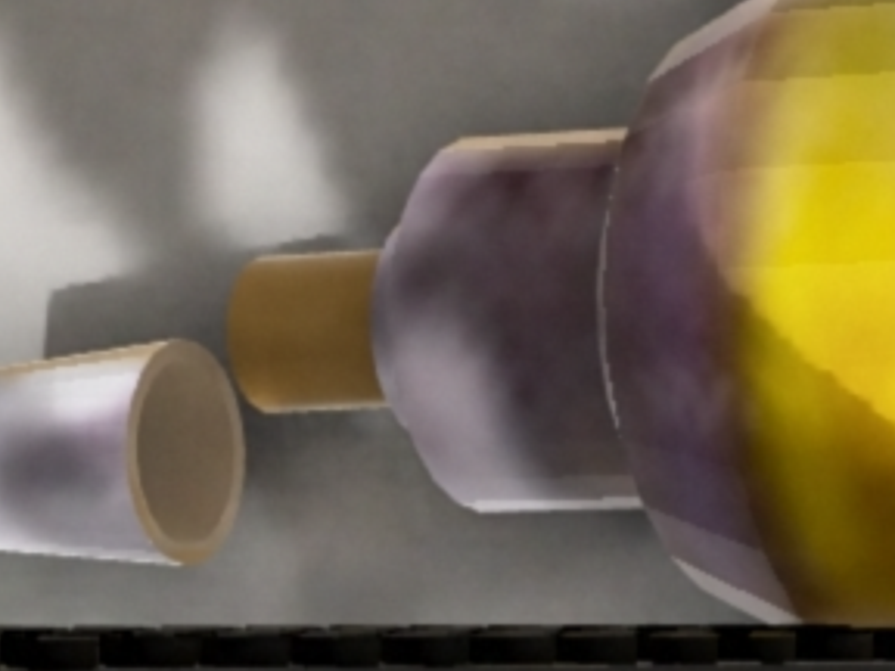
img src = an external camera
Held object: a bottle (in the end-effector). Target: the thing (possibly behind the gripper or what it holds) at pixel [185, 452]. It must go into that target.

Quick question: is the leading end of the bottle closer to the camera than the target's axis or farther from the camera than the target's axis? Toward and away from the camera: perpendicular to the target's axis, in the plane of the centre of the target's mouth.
Farther

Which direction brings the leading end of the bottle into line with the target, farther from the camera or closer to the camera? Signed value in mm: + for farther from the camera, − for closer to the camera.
-3.5

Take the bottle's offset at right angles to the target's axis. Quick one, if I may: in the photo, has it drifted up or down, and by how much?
Up, 5.4 mm

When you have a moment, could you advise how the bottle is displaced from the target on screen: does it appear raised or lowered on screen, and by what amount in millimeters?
Raised, 5.4 mm

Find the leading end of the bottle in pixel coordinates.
[268, 334]

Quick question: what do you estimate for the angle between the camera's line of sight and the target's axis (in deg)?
59

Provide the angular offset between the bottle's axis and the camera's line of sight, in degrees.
58

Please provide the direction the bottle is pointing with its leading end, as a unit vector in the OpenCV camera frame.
[-0.90, 0.04, 0.43]

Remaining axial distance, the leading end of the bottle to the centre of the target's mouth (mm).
2.7 mm

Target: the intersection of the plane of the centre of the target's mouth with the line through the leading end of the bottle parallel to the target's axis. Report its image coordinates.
[219, 336]
